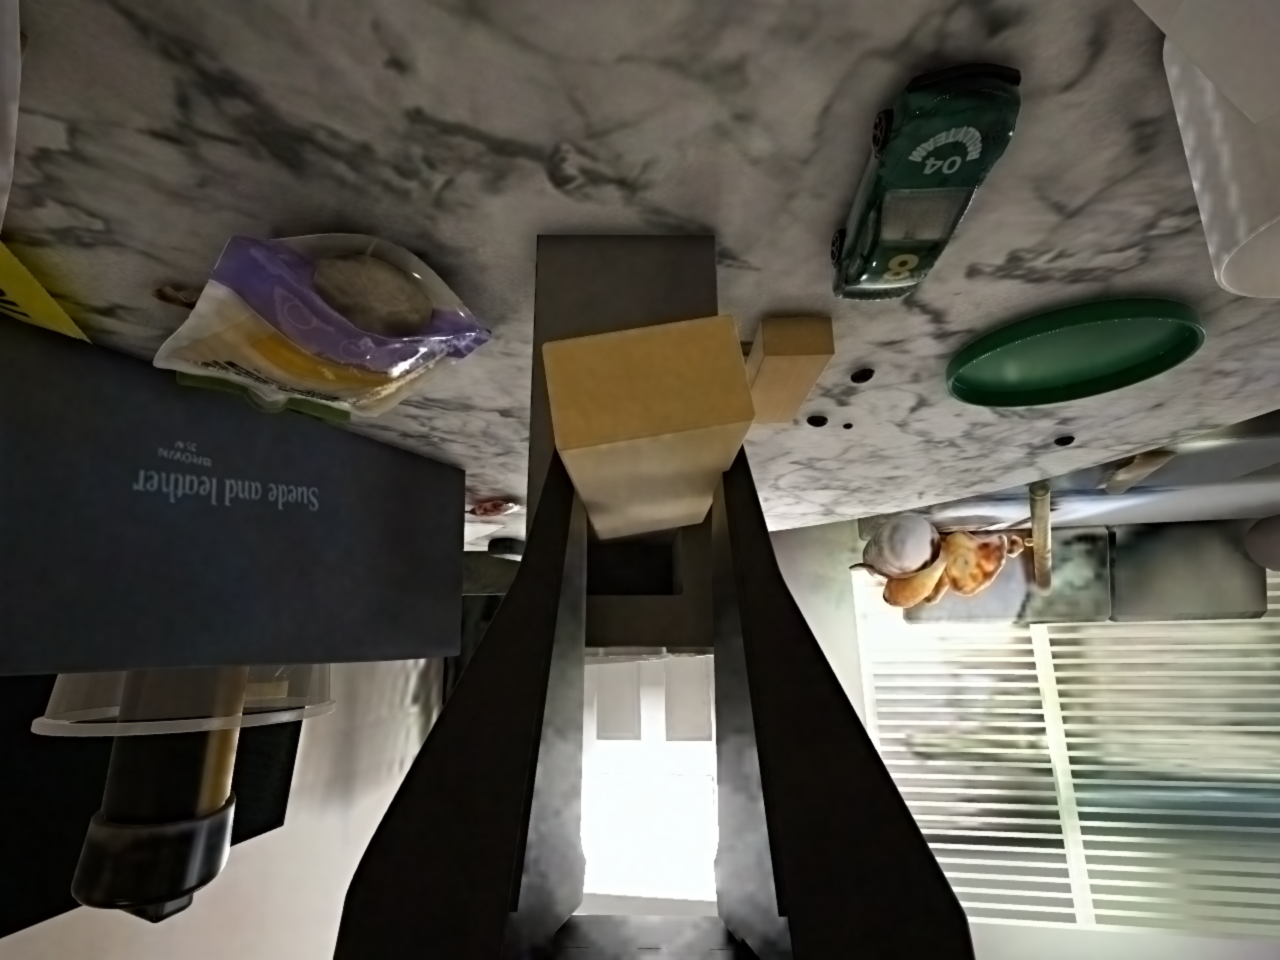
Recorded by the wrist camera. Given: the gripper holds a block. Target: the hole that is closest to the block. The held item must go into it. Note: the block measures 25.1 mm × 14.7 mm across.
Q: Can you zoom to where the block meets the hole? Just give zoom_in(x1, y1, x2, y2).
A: zoom_in(510, 300, 810, 600)
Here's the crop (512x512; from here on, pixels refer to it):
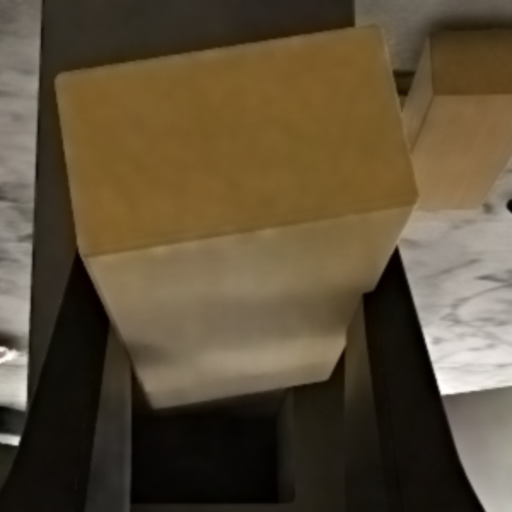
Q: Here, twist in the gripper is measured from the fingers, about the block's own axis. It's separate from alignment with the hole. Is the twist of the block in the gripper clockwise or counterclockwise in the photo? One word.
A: counterclockwise
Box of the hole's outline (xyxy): [98, 380, 295, 504]
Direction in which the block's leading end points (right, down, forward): [0.01, 0.24, 0.97]
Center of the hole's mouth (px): [196, 441]
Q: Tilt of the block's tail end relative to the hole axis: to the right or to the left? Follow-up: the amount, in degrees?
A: 1° left
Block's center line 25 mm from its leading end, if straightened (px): [236, 300]
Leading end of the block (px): [231, 344]
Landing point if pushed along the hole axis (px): [230, 357]
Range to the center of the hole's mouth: 15.9 cm
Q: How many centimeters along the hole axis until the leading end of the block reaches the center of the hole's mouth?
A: Hard to tell from nearly end-on: probably 0 to 1.2 cm. A side view would help.
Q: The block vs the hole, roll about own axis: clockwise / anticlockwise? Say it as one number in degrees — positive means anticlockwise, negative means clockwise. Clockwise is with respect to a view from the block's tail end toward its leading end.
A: 9
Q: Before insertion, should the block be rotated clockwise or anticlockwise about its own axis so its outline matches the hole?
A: Clockwise
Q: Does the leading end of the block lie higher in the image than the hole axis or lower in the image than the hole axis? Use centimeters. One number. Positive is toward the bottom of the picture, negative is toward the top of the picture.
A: -1.2
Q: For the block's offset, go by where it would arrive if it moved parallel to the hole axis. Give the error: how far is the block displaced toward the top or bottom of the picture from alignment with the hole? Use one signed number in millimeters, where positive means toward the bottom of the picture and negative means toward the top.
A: -12 mm
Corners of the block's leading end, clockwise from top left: [135, 308], [310, 279], [329, 380], [150, 410]
